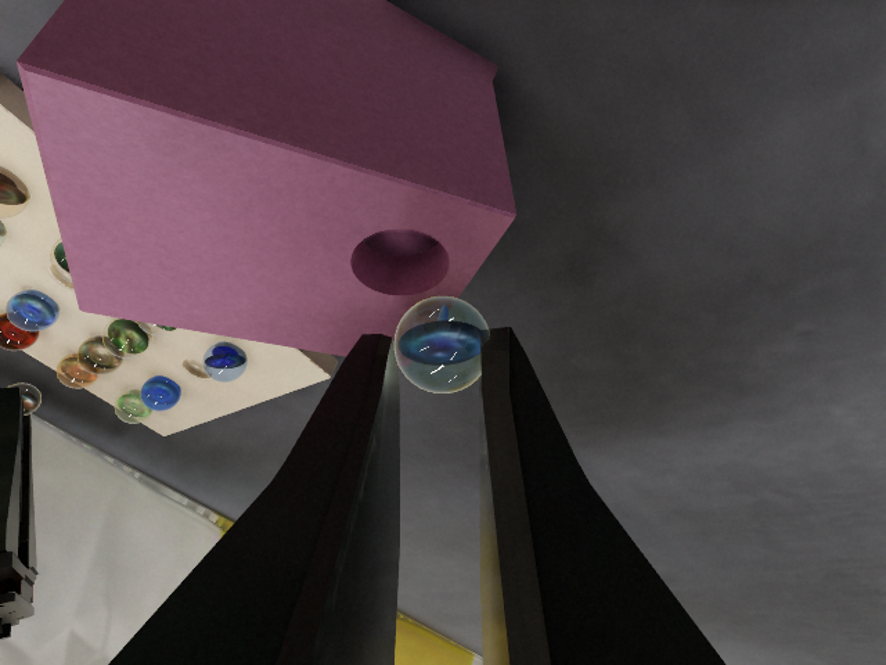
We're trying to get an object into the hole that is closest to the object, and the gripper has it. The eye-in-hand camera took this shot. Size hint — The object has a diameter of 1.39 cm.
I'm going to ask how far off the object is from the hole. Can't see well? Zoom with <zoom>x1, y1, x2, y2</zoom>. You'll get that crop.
<zoom>300, 150, 590, 440</zoom>
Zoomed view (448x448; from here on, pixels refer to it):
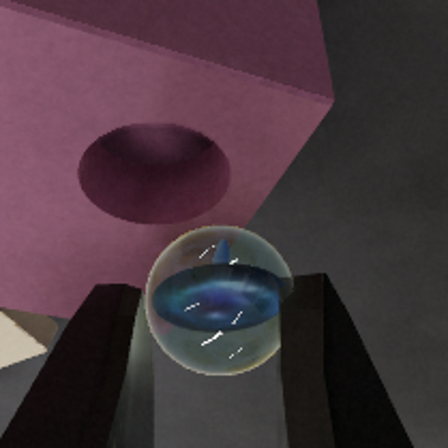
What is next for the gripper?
Swing the object's back end 2° to the near side, pivoting on its leading end. Move the object 5.7 mm left and 4.2 mm to the near side. Then slide it straight in.
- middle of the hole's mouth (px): (155, 177)
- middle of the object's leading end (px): (216, 239)
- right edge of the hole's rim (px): (231, 176)
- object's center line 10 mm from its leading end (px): (222, 329)
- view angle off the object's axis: 55°
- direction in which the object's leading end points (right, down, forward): [-0.06, -0.85, 0.53]
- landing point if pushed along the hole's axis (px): (214, 204)
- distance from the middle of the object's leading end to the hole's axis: 7.1 mm
